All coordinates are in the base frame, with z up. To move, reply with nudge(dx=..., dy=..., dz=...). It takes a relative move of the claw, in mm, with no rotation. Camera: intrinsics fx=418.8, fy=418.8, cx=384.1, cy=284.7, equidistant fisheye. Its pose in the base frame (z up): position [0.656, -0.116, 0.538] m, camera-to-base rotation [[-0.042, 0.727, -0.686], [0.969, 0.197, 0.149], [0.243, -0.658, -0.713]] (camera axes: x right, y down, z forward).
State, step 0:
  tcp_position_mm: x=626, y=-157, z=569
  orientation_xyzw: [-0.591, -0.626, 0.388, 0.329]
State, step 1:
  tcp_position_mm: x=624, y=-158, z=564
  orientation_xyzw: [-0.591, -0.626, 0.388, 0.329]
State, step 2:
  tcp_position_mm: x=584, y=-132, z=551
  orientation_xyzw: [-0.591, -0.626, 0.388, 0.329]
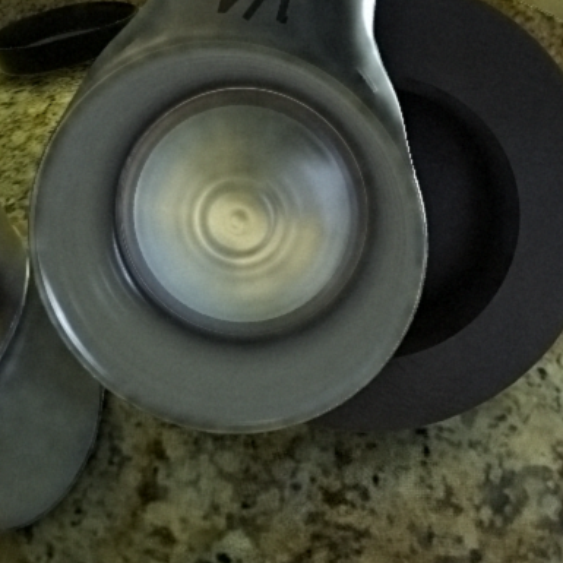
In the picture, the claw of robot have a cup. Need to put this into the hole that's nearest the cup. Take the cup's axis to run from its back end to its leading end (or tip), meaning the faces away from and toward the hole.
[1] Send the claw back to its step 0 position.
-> nudge(dx=42, dy=-25, dz=18)

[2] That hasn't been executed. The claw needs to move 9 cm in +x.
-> nudge(dx=90, dy=0, dz=0)
